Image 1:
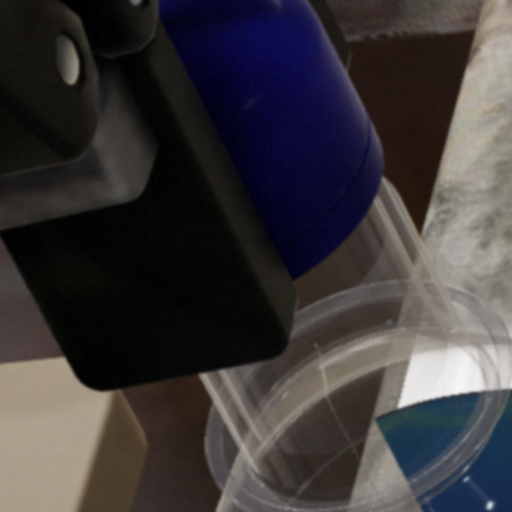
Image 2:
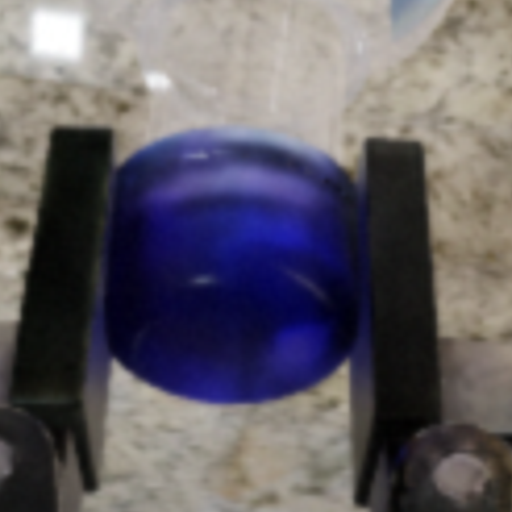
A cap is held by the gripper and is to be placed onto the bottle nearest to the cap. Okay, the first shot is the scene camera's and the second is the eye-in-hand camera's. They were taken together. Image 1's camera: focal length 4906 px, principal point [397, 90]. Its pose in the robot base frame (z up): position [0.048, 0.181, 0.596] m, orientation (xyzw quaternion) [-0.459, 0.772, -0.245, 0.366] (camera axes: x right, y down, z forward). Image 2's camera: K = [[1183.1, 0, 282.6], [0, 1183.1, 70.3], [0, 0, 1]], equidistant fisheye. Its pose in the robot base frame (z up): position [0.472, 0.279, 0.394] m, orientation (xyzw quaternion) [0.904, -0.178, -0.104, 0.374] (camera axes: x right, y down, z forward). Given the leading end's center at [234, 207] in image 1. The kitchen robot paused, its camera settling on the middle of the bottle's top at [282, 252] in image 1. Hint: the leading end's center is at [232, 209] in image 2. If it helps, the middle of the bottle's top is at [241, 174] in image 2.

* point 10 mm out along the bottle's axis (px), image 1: [244, 179]
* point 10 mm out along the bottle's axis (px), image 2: [234, 238]
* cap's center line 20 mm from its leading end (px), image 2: [228, 352]
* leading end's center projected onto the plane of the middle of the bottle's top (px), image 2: [237, 163]
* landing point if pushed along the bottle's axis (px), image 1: [261, 259]
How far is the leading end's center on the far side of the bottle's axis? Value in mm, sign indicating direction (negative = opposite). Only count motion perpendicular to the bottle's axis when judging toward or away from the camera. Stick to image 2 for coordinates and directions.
-2.1
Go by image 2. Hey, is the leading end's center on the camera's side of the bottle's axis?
yes
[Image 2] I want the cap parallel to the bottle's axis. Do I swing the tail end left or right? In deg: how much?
left, 3.1°
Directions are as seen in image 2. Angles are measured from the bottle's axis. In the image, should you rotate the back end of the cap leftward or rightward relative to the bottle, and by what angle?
Leftward, 3.1°
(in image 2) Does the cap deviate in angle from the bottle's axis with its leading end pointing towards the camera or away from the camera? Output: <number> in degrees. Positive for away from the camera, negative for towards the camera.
0.4
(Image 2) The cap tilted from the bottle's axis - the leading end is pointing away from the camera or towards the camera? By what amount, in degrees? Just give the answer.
away, 0.4°
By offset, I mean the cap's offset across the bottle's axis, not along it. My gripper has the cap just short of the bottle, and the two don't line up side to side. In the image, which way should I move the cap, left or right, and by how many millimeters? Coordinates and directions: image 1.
Right, 2.1 mm
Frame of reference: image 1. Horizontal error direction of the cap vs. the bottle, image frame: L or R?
L
